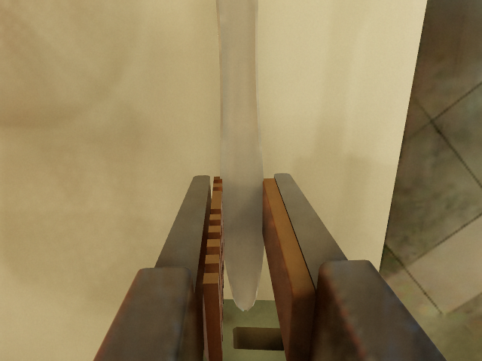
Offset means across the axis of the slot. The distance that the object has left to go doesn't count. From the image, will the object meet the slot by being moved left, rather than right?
No

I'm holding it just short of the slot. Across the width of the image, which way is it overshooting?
To the left.

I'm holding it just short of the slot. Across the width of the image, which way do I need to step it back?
To the right.

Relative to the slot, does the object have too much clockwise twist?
No.

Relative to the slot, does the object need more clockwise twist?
Yes.

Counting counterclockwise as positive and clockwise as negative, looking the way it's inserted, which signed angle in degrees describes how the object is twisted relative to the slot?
7.7°

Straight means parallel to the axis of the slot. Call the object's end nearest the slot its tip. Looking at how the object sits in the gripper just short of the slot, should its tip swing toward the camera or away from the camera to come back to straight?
Its tip should swing 4.9° away from the camera.

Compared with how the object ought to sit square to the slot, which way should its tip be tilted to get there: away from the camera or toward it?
Away from the camera

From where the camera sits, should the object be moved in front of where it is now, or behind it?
in front

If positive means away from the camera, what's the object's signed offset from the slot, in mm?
+5 mm

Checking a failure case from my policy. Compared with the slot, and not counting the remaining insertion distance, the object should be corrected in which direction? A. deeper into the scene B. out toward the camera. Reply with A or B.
B
